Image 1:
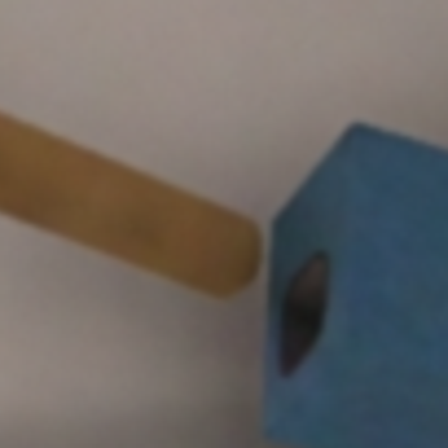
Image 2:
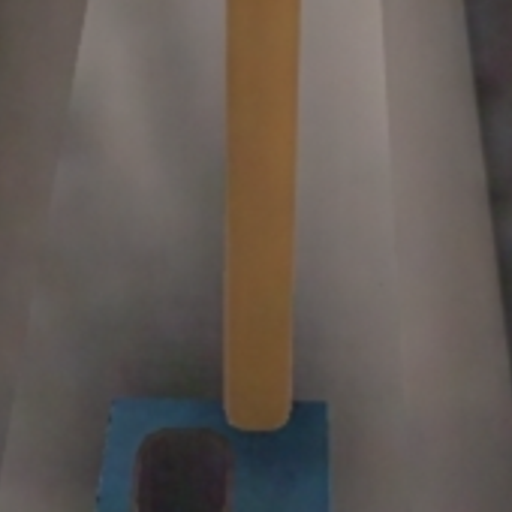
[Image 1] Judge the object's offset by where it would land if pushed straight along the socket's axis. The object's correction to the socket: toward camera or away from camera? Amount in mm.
Toward camera, 8.7 mm.

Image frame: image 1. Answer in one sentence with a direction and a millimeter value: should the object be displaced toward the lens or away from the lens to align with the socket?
It should be displaced 8.7 mm toward the lens.

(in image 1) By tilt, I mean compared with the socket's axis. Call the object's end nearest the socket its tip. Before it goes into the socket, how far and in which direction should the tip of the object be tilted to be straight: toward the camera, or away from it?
7° toward the camera

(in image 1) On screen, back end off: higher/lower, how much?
Higher, 6°

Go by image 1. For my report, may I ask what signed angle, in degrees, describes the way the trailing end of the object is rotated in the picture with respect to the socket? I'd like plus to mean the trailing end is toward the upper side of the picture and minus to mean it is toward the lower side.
+6°

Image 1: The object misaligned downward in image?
No

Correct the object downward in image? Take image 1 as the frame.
Yes

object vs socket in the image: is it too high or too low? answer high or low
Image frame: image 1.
high
